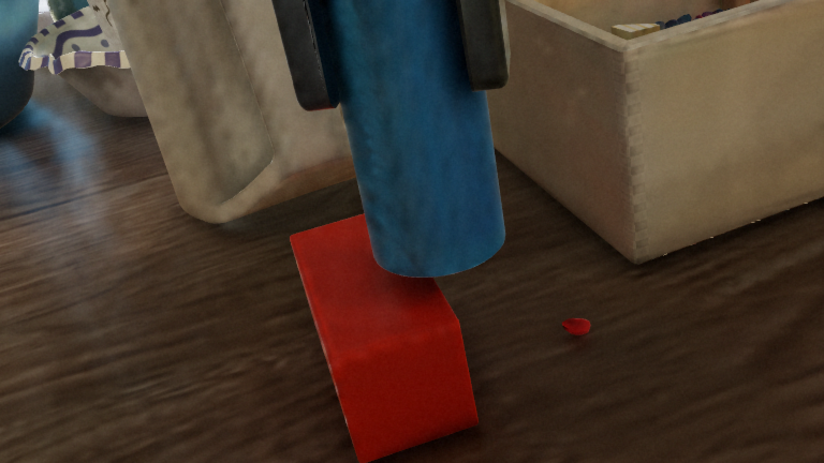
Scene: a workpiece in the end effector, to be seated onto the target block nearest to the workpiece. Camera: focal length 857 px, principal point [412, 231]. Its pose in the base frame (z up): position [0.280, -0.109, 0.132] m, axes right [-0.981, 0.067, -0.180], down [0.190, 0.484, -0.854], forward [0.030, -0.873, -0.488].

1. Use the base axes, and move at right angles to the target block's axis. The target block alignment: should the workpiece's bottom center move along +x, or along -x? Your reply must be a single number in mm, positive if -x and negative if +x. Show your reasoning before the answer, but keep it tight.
Move right ≈ -17.9 mm, along [-1.00, -0.06, 0.00]
Move farther from the camera ≈ 6.5 mm, along [0.06, -1.00, 0.00]
x: -17.9 × -1.0 + 6.5 × 0.06 = 18.3 mm
So: -18.3
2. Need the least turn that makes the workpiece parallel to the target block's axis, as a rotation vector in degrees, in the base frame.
[-3, 1, 0]
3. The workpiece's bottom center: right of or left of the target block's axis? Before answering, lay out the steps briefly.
Bottom at [439, 245], target block at [364, 271]
Gap along the axis ≈ 6.5 mm
Pushed straight on, it lands at [444, 269]
Its miss has a component of 78.6 px right
Scale that way ≈ 4.4 px/mm
Offset = 78.6 / 4.4 = 17.9 mm
So: right
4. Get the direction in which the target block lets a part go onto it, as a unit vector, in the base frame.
[0.00, 0.00, -1.00]
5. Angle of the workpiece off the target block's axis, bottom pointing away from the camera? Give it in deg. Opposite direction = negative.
-3
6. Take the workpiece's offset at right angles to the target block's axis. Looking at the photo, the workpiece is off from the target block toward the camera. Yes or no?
Yes
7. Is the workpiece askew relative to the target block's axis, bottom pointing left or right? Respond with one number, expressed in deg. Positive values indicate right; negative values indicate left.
-1
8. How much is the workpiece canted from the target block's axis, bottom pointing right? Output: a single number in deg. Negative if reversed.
-1
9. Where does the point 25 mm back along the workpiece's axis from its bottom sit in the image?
[421, 139]
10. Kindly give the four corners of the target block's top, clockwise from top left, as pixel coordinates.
[287, 234], [391, 204], [460, 319], [328, 361]
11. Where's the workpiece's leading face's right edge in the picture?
[504, 231]
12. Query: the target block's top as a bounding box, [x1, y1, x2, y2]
[287, 204, 460, 361]
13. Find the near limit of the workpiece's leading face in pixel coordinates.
[449, 276]
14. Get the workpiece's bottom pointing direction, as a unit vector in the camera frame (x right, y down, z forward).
[0.17, 0.88, 0.44]
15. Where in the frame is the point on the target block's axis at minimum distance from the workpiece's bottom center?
[358, 248]
